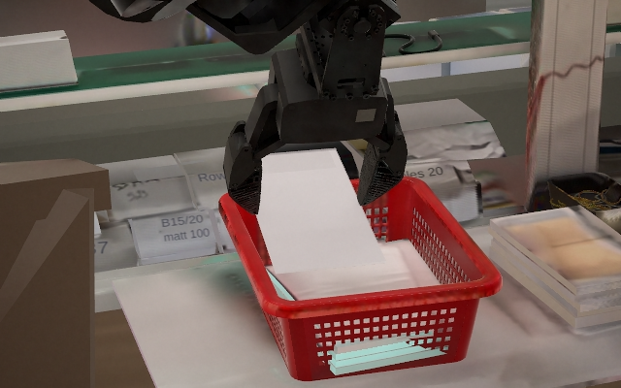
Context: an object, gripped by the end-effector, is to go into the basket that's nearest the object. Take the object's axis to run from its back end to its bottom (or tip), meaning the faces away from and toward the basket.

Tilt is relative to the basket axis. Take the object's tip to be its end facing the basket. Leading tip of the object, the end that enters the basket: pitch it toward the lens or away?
Toward the lens
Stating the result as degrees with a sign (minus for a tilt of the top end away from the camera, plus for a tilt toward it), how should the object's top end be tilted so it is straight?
-11°
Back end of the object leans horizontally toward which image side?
Right
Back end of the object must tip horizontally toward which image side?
Left
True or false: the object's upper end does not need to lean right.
true
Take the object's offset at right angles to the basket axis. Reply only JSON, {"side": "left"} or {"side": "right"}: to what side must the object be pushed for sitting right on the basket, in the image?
{"side": "right"}
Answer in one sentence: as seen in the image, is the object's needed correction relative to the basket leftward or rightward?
Its needed correction is rightward.
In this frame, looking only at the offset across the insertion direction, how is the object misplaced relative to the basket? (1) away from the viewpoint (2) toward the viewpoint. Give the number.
1
